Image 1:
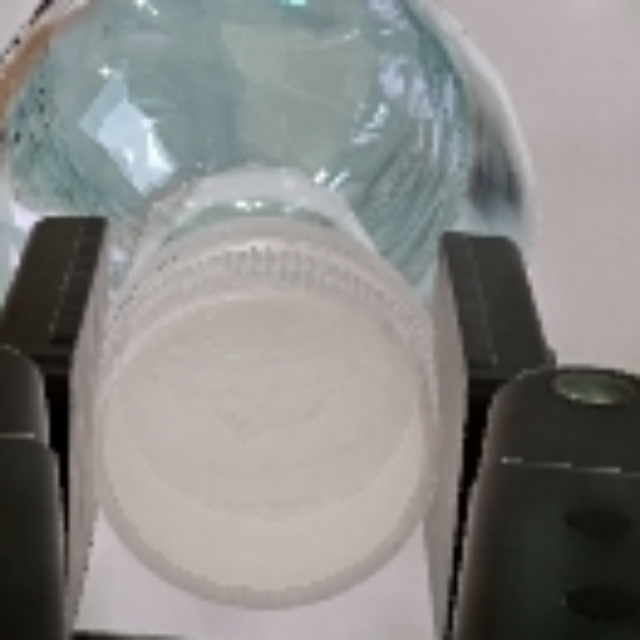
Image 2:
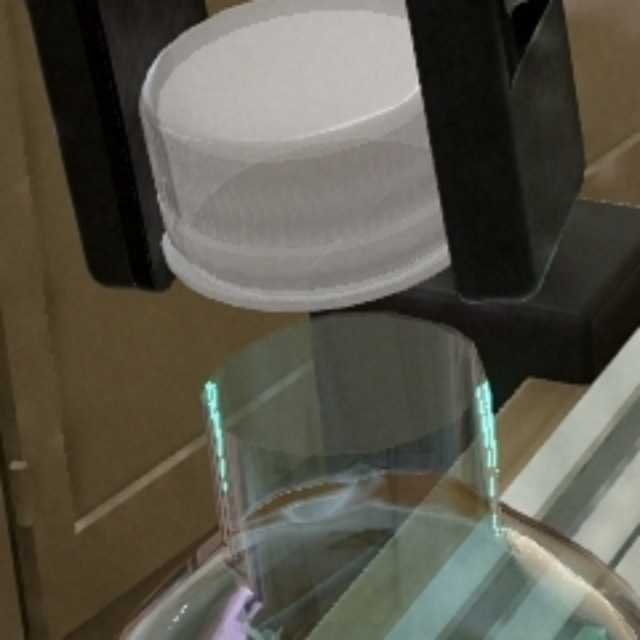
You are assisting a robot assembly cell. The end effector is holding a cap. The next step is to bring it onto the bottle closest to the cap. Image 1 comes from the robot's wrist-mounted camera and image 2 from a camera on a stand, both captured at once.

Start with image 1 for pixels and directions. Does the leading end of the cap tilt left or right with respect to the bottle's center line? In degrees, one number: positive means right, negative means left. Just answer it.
3
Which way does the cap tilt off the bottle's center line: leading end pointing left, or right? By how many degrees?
right, 3°
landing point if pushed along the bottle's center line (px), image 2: (347, 381)
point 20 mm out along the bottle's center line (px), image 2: (324, 175)
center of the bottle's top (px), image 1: (257, 336)
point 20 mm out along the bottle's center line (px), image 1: (264, 396)
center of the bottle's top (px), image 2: (345, 381)
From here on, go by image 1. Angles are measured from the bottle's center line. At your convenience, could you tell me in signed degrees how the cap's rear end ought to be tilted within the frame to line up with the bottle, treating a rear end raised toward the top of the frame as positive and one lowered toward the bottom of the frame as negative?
+6°
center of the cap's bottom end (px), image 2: (330, 215)
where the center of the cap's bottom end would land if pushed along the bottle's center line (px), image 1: (259, 337)
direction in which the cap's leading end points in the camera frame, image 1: [0.11, -0.36, 0.93]
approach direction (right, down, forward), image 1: [0.06, -0.26, 0.96]
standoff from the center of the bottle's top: 16 mm
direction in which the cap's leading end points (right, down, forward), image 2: [0.10, 0.81, 0.58]
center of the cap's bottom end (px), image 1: (265, 385)
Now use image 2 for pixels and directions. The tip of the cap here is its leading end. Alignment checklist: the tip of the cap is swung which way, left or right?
right
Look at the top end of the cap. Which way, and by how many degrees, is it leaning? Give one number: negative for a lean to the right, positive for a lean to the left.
+5°
